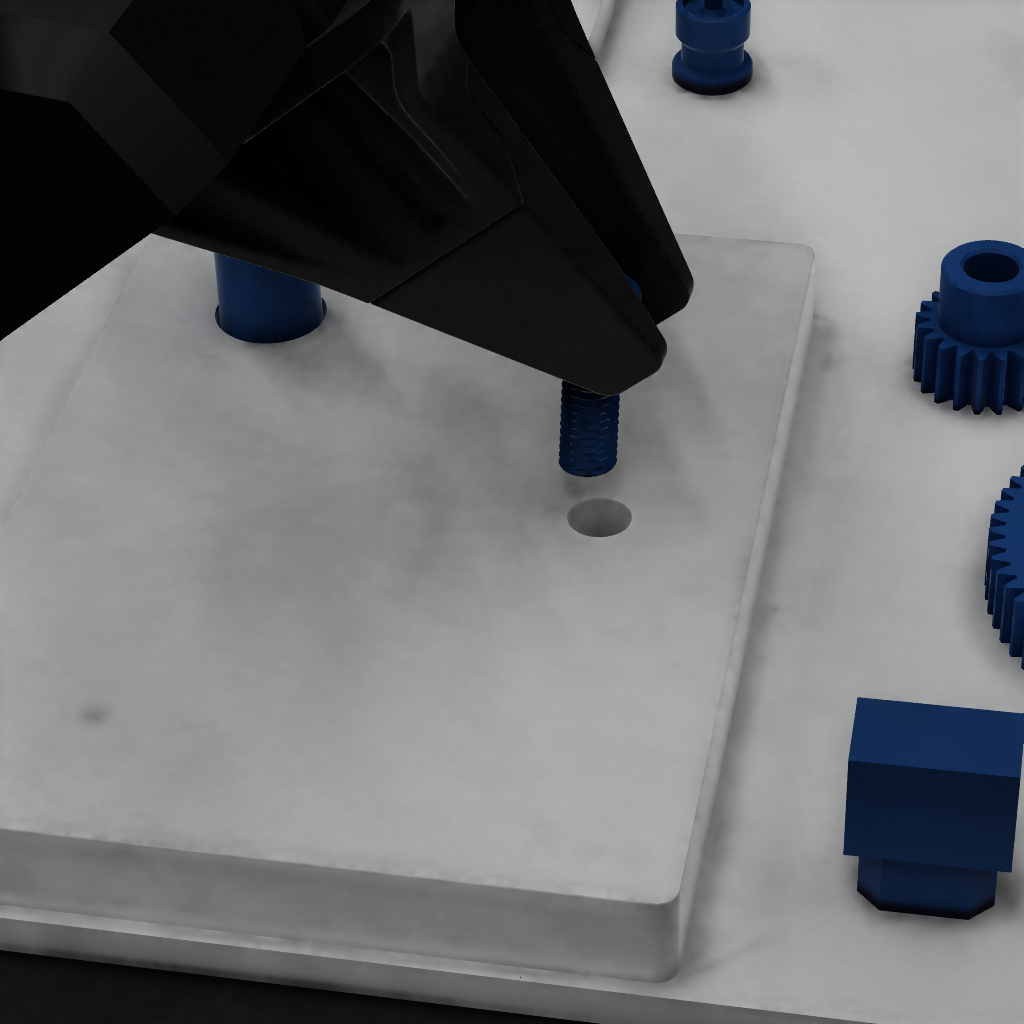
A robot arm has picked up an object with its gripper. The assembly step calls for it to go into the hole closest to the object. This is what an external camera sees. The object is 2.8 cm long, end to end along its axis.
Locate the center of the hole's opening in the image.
(599, 516)
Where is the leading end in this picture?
(587, 462)
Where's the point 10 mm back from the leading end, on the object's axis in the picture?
(590, 402)
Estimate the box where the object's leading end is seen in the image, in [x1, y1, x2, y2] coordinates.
[558, 446, 616, 478]
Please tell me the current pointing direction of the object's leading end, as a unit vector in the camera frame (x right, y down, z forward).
[-0.02, 0.82, 0.57]
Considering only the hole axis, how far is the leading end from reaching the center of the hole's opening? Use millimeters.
7.0 mm
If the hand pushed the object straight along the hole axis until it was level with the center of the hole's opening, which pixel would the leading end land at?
(588, 502)
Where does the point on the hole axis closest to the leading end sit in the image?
(599, 477)
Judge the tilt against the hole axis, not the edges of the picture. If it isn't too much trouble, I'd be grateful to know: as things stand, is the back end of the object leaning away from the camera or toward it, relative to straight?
Away
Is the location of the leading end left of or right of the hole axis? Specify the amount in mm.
1.6 mm left
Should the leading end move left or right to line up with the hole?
Right
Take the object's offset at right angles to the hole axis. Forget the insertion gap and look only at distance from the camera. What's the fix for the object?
Move it toward the camera.
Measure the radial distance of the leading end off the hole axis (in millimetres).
3.8
